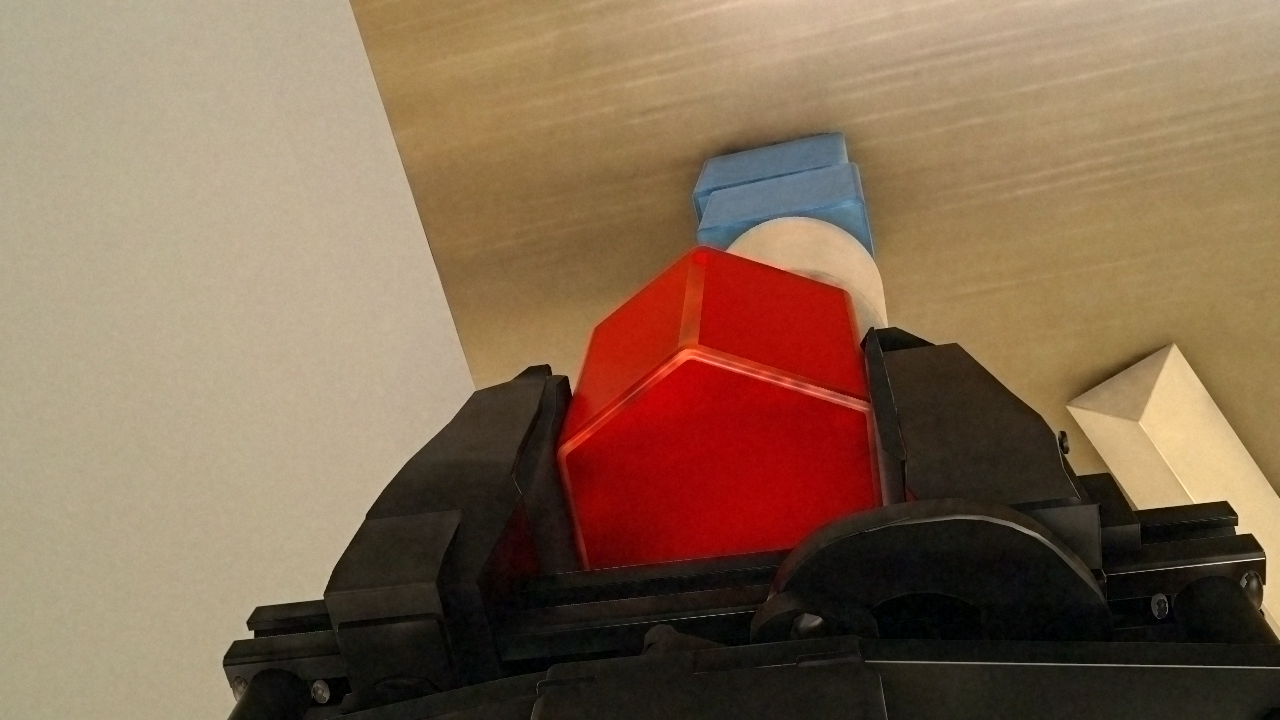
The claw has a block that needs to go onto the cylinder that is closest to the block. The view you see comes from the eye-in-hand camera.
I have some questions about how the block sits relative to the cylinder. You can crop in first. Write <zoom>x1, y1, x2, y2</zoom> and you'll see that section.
<zoom>390, 0, 1000, 610</zoom>
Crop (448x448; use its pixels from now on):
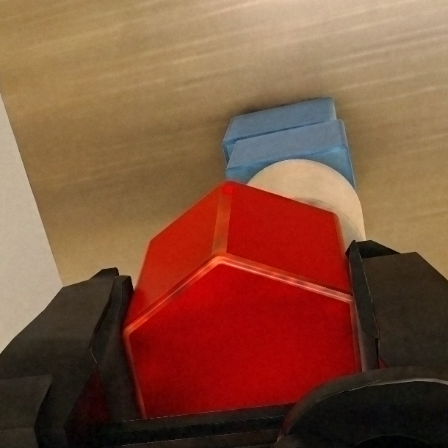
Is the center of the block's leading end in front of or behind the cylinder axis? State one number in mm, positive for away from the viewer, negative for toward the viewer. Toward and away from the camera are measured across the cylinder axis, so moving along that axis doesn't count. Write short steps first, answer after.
Leading end at [248, 276], cylinder at [295, 266]
Gap along the axis ≈ 3.3 mm
Pushed straight on, it lands at [250, 270]
Its miss has a component of 10.5 px away from the viewer
Scale that way ≈ 4.51 px/mm
Offset = 10.5 / 4.51 = 2.3 mm
Final answer: 2.3
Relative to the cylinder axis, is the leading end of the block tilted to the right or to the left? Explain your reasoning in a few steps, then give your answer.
Leading end at [248, 276]
30 mm back along its center line: [245, 346]
If it were straight, that would be at [235, 345]
The difference has a component of 9.8 px to the right
At about 5.85 px/mm, that's 9.8 / 5.85 = 1.7 mm
Its rear end leans asin(1.7 / 30) = 3° that way, so its leading end points to the left
Final answer: Left
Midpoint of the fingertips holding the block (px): [245, 314]
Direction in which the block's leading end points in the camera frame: [0.09, -0.38, 0.92]
